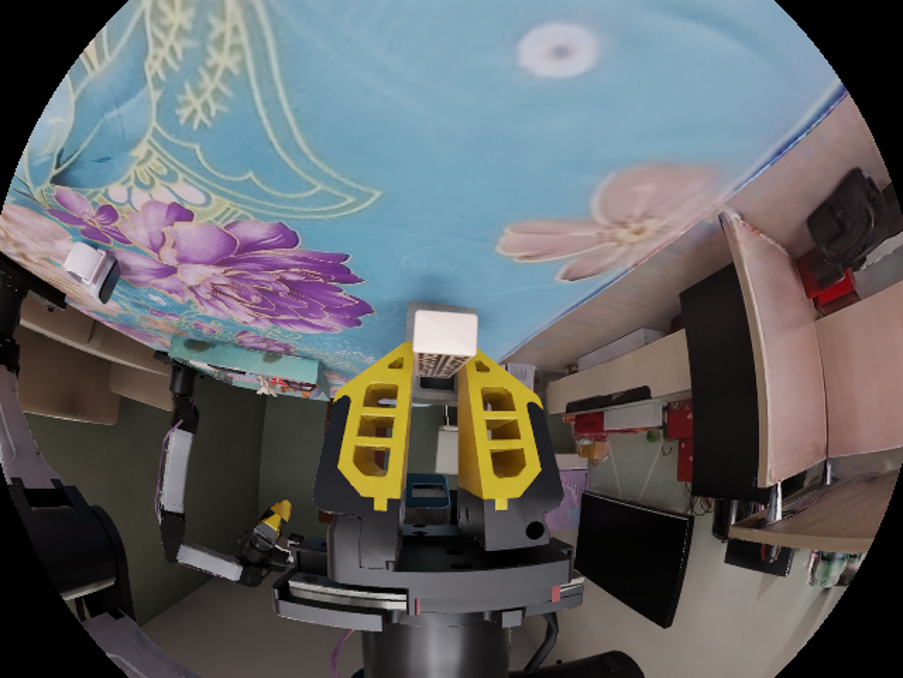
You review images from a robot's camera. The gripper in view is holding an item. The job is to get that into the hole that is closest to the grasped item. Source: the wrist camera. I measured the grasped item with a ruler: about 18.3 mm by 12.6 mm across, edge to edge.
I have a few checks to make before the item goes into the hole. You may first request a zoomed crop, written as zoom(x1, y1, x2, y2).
zoom(360, 280, 510, 430)
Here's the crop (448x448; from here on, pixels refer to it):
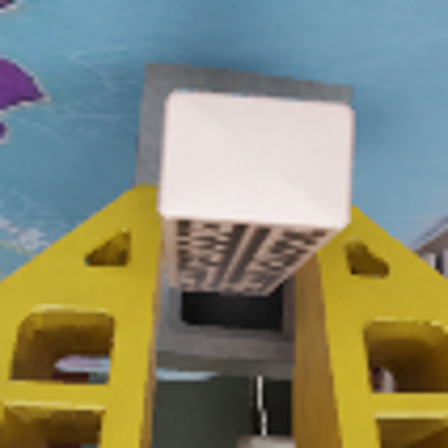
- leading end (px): (220, 257)
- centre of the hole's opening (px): (242, 285)
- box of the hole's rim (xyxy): [178, 236, 304, 333]
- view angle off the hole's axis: 11°
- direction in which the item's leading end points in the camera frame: [-0.10, 0.20, 0.98]
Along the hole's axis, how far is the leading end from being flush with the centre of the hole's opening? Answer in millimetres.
Can't tell exactly from nearly end-on: roughly 0 to 15 mm. A side view would settle it.
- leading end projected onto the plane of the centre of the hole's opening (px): (218, 262)
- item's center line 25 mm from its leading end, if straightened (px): (230, 223)
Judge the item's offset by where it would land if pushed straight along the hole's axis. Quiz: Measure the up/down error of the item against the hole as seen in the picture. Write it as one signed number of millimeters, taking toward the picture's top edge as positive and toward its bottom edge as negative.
+4 mm
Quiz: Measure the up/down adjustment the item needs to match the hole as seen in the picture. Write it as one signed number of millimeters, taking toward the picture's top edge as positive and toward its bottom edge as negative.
-4 mm
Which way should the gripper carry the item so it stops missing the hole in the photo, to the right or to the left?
It should carry it to the right.
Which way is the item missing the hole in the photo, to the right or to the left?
It's missing it to the left.
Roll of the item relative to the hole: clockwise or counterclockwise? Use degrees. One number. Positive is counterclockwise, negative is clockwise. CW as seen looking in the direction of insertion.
1
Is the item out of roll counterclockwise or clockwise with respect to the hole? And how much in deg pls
1° counterclockwise
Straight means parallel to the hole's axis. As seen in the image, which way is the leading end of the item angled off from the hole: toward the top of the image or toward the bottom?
top
